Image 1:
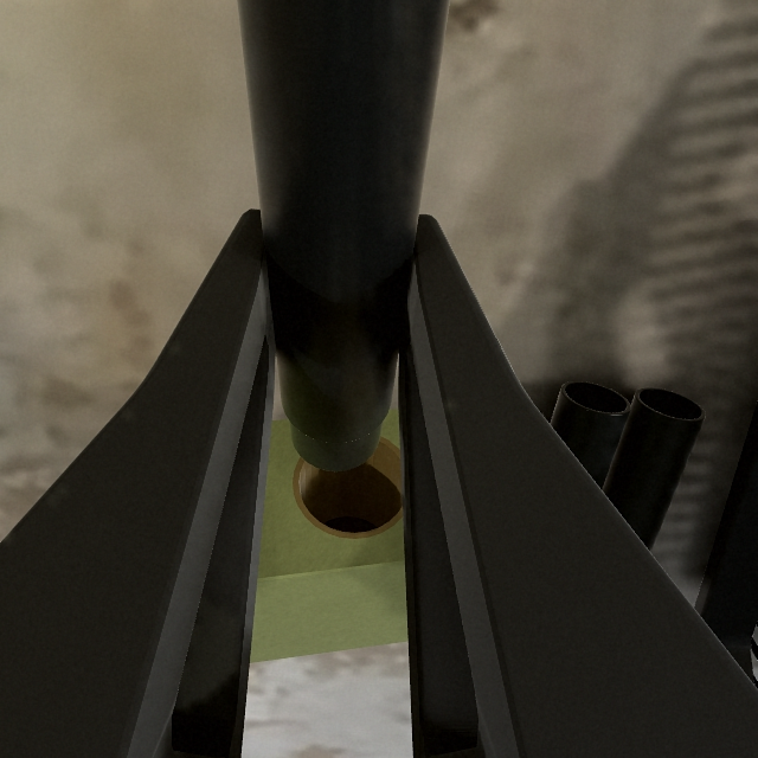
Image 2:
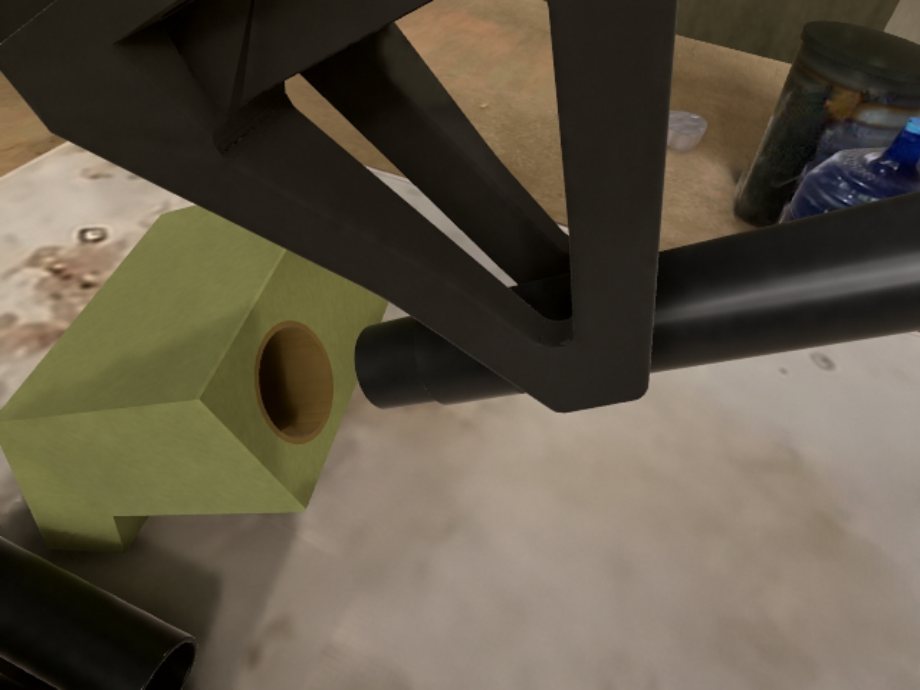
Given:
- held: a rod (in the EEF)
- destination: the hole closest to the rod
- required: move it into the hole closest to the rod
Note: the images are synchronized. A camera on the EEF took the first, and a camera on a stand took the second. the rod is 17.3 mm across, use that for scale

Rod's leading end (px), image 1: (335, 430)
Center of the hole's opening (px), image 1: (353, 481)
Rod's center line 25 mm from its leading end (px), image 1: (337, 350)
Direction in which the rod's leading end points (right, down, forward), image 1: [-0.06, 0.52, 0.85]
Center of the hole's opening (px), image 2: (297, 381)
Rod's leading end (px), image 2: (379, 367)
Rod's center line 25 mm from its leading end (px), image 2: (506, 342)
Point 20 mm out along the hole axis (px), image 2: (391, 370)
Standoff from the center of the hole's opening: 0.0154 m
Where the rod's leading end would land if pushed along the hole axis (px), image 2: (309, 375)
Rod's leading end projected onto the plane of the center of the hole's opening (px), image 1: (334, 473)
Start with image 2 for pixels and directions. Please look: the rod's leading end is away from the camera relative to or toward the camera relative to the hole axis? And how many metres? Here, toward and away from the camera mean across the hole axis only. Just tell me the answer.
0.0038 m away
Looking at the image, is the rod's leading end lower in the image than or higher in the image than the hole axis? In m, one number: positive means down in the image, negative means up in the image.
-0.0009
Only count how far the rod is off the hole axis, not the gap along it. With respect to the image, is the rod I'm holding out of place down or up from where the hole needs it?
up
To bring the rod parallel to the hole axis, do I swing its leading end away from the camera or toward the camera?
Toward
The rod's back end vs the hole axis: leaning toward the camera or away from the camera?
Toward
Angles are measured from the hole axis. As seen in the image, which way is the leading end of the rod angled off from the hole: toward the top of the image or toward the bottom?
bottom
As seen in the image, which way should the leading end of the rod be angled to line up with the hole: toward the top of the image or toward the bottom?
top
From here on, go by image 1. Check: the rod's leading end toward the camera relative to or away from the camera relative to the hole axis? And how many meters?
0.0015 m away
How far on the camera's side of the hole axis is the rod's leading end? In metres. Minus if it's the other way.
-0.0015
